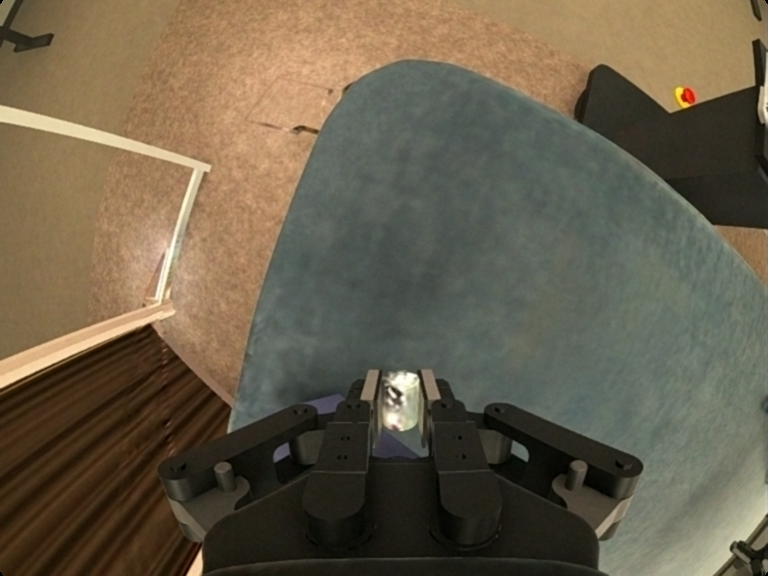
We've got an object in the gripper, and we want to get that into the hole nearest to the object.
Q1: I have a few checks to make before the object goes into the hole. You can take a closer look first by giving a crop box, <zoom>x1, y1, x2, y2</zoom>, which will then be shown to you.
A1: <zoom>320, 360, 480, 520</zoom>
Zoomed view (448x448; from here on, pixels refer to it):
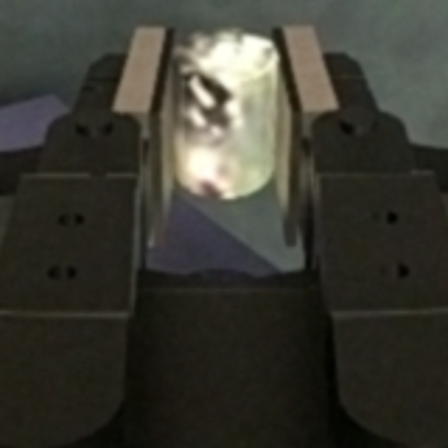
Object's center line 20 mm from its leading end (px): [225, 68]
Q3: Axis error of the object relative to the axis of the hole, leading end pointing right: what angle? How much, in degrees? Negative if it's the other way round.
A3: 4
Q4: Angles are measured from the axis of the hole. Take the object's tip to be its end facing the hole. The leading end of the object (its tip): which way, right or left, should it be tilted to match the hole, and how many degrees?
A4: Left, 4°
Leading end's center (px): [224, 167]
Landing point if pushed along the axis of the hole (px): [210, 300]
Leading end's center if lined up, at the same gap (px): [236, 165]
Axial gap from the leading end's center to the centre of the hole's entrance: 31 mm
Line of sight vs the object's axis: 51 degrees
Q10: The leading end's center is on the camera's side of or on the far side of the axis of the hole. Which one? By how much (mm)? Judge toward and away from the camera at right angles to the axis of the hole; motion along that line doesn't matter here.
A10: Camera's side, 1 mm
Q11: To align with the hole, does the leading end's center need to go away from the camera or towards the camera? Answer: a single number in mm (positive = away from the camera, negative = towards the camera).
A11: 1
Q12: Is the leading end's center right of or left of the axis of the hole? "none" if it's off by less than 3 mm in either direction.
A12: none
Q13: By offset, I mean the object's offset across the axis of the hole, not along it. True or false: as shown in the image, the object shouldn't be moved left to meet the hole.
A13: True
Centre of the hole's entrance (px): [221, 298]
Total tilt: 7 degrees
